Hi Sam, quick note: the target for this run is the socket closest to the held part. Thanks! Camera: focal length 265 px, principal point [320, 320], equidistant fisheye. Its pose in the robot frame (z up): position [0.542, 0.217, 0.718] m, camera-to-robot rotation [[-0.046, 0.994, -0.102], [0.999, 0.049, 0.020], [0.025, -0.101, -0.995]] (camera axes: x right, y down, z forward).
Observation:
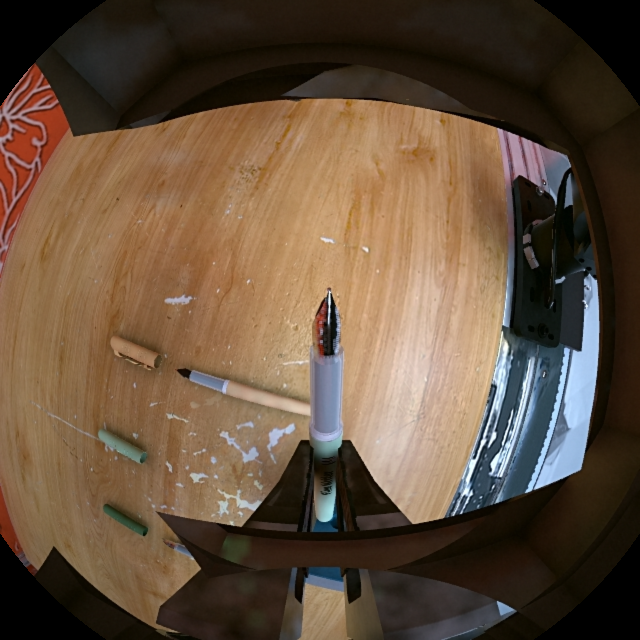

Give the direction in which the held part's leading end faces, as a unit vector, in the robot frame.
[0.85, 0.06, -0.52]

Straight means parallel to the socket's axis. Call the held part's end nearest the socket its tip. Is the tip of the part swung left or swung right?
It's swung right.

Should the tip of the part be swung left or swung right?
It should be swung left.

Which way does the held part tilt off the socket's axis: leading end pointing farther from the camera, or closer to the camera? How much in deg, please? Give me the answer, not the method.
0 degrees
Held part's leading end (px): [324, 515]
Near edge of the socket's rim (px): [337, 529]
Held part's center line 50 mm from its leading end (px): [325, 472]
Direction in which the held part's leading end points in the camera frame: [0.01, 0.90, 0.43]
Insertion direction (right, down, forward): [-0.05, 0.89, 0.44]
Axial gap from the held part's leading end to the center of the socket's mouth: 4.4 mm
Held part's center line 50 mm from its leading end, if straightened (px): [332, 473]
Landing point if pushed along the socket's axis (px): [323, 518]
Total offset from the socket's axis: 9.1 mm
